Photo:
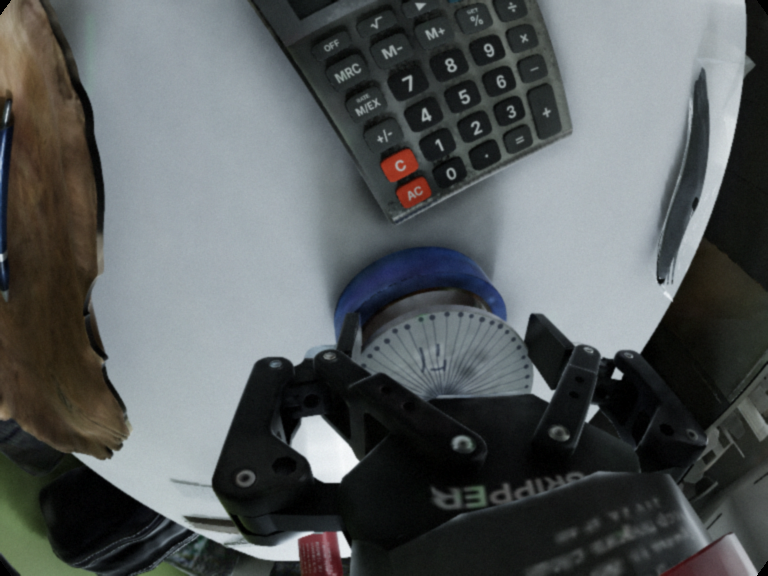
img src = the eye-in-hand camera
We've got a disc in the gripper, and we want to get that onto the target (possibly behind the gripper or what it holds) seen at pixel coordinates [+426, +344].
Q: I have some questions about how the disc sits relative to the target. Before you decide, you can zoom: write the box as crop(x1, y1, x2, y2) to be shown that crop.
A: crop(250, 180, 580, 510)
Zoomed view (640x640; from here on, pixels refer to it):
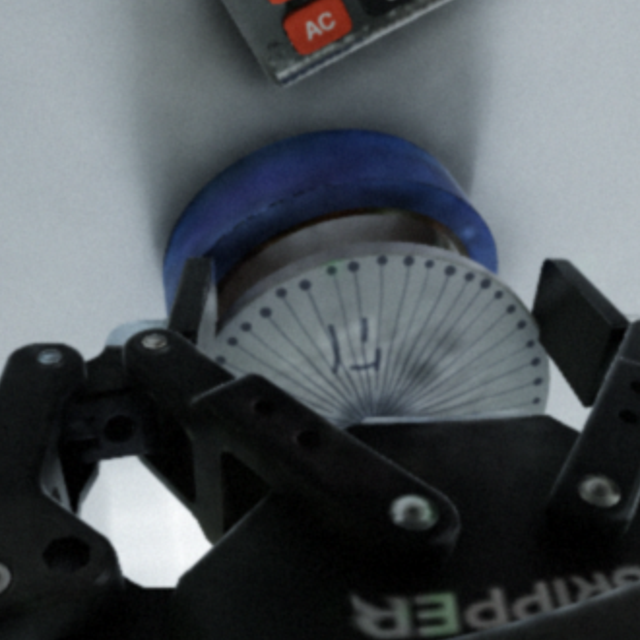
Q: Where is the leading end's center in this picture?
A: (370, 407)
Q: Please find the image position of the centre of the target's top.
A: (342, 319)
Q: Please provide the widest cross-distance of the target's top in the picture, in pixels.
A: 342 px
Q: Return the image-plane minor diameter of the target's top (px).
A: 221 px
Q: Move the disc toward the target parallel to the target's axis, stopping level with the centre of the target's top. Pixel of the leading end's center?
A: (349, 353)
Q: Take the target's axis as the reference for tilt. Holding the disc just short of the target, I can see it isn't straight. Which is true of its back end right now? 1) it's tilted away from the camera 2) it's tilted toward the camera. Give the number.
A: 2
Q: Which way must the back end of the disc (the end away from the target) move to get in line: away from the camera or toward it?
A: Away from the camera
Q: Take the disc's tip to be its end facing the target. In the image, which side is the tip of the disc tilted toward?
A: Right
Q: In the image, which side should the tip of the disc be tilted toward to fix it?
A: Left
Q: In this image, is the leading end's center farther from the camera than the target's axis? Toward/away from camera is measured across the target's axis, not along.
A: Yes
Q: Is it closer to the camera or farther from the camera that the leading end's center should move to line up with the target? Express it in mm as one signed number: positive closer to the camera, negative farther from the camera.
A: 16
